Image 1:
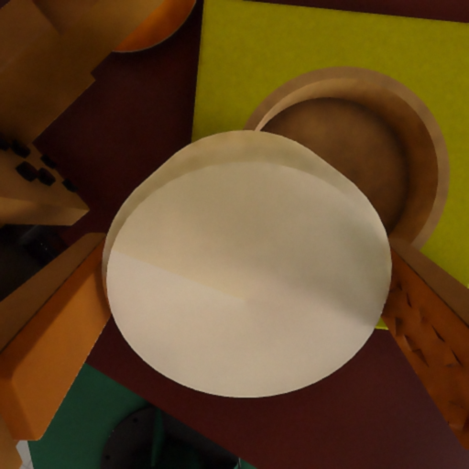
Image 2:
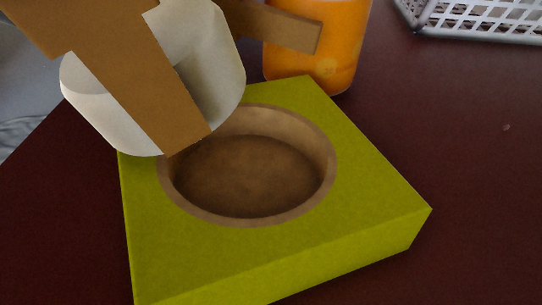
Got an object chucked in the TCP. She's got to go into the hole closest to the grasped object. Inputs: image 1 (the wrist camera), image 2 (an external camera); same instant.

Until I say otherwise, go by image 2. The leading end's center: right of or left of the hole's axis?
left
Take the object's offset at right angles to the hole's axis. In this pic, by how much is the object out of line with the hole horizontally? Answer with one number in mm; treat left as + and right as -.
+22.9 mm
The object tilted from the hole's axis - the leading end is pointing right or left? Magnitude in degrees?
right, 18°
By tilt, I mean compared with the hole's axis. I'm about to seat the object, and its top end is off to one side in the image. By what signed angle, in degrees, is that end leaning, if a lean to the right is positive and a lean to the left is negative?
-18°
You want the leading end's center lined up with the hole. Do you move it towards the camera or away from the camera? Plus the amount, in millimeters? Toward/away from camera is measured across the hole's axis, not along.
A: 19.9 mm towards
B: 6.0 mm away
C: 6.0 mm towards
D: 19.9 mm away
A
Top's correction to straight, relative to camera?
6° away from the camera.
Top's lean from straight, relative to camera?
6° toward the camera.
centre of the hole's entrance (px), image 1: [339, 180]
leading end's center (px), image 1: [243, 242]
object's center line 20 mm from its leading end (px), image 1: [245, 289]
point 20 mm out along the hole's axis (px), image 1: [370, 171]
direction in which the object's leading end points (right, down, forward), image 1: [0.01, -0.40, 0.91]
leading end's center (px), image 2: [173, 95]
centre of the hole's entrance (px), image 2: [248, 153]
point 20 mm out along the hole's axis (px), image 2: [248, 102]
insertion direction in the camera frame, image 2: [-0.05, 0.73, 0.68]
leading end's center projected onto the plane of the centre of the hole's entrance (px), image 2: [178, 121]
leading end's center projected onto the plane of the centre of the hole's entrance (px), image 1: [243, 238]
